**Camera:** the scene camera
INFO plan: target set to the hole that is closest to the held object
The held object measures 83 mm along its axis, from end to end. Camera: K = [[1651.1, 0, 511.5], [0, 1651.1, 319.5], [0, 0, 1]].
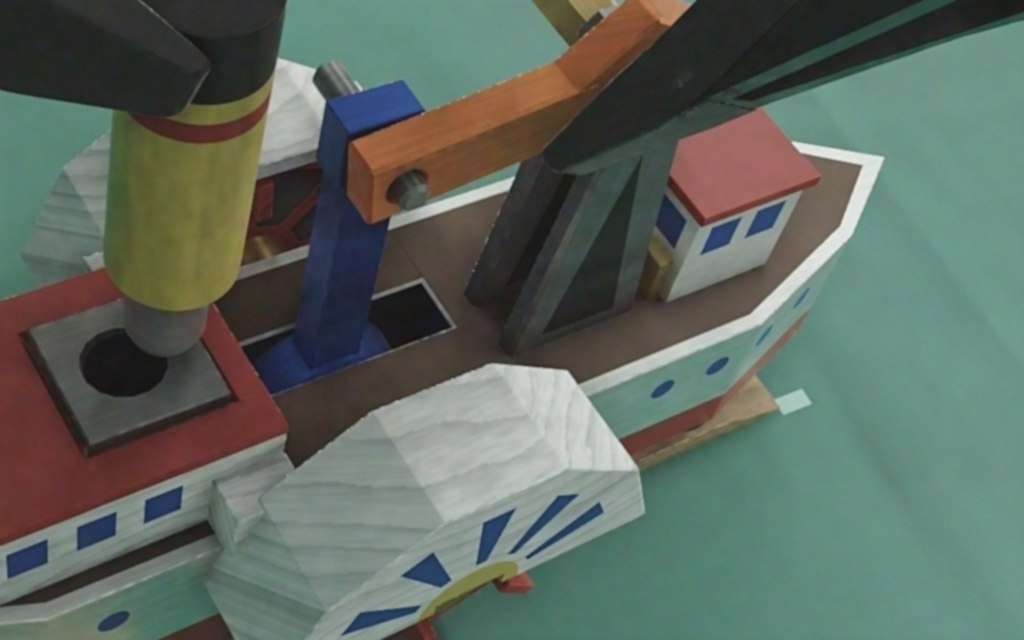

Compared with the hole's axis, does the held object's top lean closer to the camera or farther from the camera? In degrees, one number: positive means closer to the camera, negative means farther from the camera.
2

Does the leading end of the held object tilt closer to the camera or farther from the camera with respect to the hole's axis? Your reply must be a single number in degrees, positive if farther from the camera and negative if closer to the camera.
2

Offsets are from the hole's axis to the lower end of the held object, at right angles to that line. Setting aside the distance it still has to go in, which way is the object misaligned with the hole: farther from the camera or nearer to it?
Farther

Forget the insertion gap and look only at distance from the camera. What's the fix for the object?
Move it toward the camera.

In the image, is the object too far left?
No

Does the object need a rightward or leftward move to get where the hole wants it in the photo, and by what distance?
Leftward, 6.2 mm

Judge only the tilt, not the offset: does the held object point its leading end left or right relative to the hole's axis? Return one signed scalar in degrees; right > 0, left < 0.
-2

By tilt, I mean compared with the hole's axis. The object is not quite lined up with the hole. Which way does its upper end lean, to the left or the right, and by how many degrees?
To the right, 2°
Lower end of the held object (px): (163, 328)
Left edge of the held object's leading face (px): (125, 326)
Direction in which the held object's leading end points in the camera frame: [-0.24, 0.57, 0.79]
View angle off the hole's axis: 36°
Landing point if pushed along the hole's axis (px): (162, 338)
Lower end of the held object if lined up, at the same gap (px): (124, 352)
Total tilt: 3°
